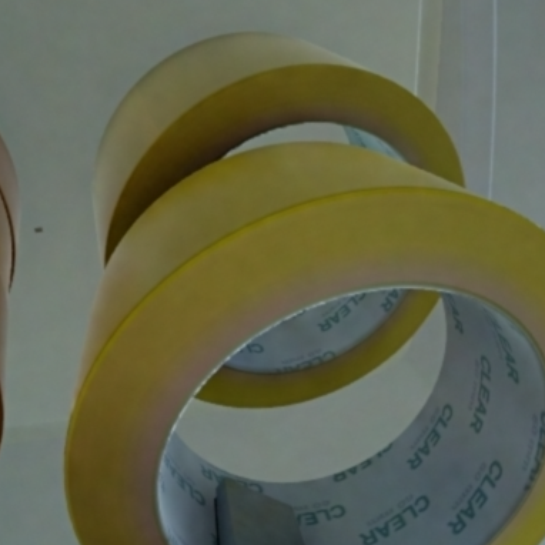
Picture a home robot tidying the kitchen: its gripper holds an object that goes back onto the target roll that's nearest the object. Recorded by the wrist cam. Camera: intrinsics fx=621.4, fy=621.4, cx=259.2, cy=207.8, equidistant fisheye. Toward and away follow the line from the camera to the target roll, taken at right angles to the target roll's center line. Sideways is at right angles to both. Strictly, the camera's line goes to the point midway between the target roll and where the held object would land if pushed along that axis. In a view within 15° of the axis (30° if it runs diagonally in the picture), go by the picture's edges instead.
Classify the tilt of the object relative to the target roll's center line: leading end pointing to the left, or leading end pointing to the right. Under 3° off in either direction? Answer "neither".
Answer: neither

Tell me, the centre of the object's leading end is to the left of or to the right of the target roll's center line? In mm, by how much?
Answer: left, 15.1 mm

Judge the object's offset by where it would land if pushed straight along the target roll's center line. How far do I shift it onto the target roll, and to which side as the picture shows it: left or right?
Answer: 15.1 mm to the right

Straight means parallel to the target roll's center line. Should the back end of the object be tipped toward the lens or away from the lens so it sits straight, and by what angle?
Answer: Away from the lens, 13°

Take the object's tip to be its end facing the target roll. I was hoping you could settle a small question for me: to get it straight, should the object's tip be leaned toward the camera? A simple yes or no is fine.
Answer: Yes

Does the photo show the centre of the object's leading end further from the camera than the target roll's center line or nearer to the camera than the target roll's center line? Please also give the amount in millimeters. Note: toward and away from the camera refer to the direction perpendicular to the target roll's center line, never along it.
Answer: further, 11.9 mm
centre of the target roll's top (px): (303, 259)
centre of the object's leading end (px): (302, 352)
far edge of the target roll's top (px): (373, 372)
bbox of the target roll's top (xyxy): [104, 63, 467, 409]
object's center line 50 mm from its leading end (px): (355, 453)
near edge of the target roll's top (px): (202, 98)
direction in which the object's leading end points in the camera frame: [-0.17, -0.23, 0.96]
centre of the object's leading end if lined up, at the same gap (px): (329, 295)
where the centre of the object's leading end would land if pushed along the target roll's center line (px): (278, 313)
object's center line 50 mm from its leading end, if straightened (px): (378, 479)
